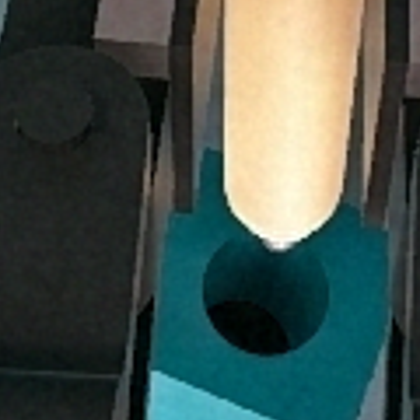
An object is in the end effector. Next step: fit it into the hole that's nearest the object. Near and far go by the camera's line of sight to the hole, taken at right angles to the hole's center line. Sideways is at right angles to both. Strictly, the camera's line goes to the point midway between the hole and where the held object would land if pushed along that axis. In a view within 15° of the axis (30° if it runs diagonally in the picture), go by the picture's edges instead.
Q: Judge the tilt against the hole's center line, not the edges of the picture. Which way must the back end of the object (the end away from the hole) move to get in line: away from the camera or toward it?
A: Toward it
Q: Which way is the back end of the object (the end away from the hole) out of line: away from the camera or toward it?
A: Away from the camera
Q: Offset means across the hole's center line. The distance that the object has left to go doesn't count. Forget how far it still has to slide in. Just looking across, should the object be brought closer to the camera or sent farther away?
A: closer
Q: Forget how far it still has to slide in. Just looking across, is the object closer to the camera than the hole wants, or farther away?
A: farther away
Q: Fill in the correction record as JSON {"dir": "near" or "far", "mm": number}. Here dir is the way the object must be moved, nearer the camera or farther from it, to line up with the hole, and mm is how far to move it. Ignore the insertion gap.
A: {"dir": "near", "mm": 6}
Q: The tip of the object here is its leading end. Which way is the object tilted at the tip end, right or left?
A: Right
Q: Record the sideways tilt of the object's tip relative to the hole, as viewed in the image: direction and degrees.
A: Right, 10°
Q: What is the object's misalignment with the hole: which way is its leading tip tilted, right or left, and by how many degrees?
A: Right, 10 degrees
